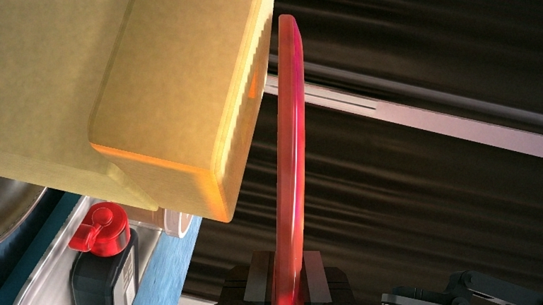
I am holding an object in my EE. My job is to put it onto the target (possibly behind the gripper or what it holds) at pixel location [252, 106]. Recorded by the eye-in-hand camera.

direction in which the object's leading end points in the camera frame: [-1.00, -0.01, 0.01]
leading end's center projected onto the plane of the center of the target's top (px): [242, 157]
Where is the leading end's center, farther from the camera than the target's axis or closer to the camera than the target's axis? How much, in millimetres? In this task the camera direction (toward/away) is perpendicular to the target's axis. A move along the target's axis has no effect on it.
Can't tell exactly from this view: probably between 1 mm closer and 17 mm farther. I'd look again from closer, or from another side.
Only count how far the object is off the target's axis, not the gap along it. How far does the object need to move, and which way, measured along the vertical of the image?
17 mm toward the top
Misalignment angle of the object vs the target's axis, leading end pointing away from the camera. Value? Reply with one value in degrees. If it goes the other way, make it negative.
0
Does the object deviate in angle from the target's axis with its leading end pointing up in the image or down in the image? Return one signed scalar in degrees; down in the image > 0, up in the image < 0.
11
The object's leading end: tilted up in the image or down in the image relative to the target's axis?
down
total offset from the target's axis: 18 mm
